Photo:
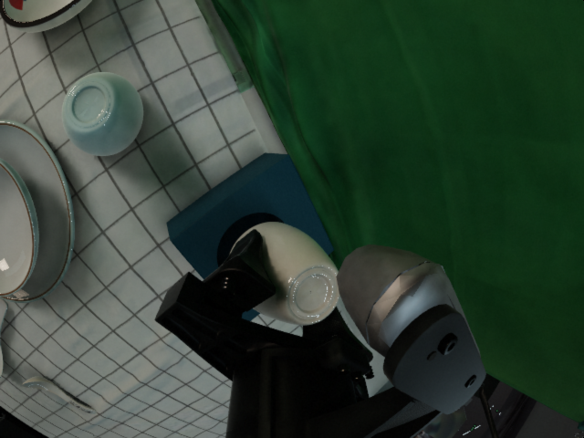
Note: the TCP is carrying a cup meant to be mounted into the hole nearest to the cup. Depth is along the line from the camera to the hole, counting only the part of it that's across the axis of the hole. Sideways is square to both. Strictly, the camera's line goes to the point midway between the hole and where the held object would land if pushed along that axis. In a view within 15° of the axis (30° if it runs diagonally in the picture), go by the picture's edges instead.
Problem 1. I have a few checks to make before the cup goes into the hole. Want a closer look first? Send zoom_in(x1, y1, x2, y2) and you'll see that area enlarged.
zoom_in(190, 190, 350, 350)
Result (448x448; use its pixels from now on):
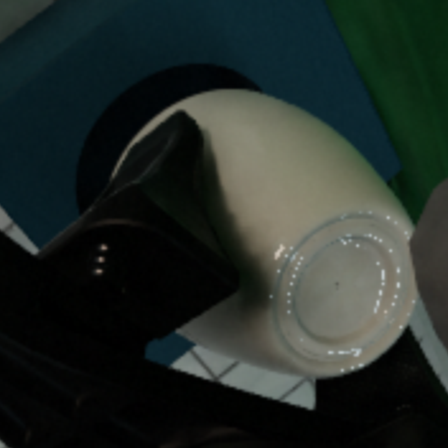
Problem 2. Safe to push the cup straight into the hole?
No. Tilt the cup's back end 4° down in the image and 11° away from the camera, pivoting on its leading end. Move the cup 3 mm toward the camera. Then push it straight in.
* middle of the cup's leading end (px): (222,208)
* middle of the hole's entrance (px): (186,173)
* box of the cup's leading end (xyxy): [102, 88, 328, 319]
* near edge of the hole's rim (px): (110,101)
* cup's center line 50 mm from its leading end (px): (295,257)
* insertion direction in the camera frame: [-0.51, -0.26, 0.82]
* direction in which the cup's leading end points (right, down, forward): [-0.44, -0.09, 0.89]
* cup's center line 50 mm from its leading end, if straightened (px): (308,286)
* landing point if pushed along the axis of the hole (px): (191,179)
